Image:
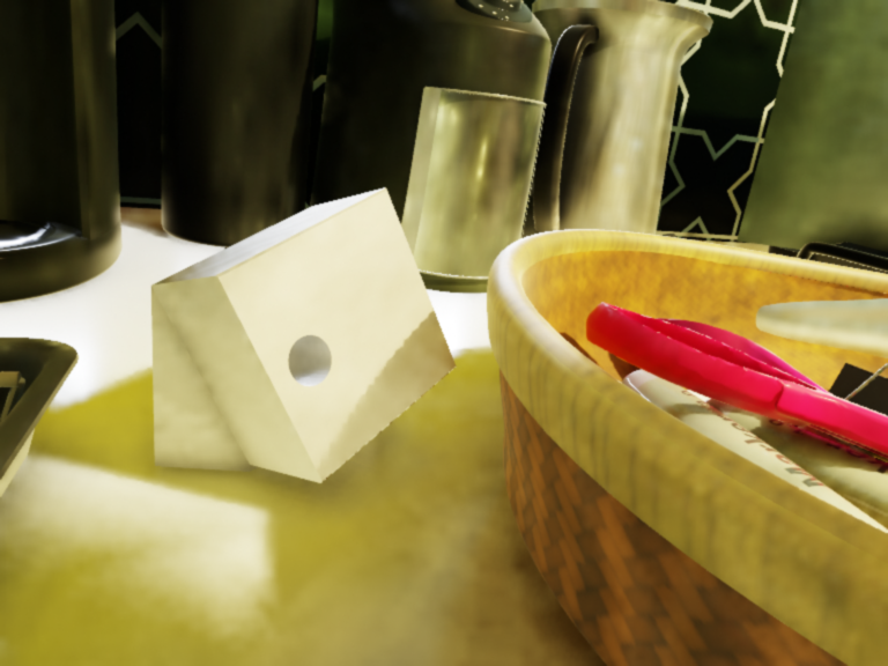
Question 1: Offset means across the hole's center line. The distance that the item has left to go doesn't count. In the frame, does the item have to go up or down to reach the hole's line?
It has to go down in the frame.

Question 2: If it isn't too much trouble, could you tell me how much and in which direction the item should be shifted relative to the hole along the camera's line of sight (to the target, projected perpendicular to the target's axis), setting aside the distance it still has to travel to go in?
0.8 mm away from the camera

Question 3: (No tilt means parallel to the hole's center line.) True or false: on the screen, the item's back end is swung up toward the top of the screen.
False

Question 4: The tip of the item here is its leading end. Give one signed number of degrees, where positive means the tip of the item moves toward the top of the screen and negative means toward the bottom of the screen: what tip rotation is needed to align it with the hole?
-6

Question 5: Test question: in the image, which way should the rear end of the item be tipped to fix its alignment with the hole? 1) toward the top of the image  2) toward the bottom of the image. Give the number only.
1
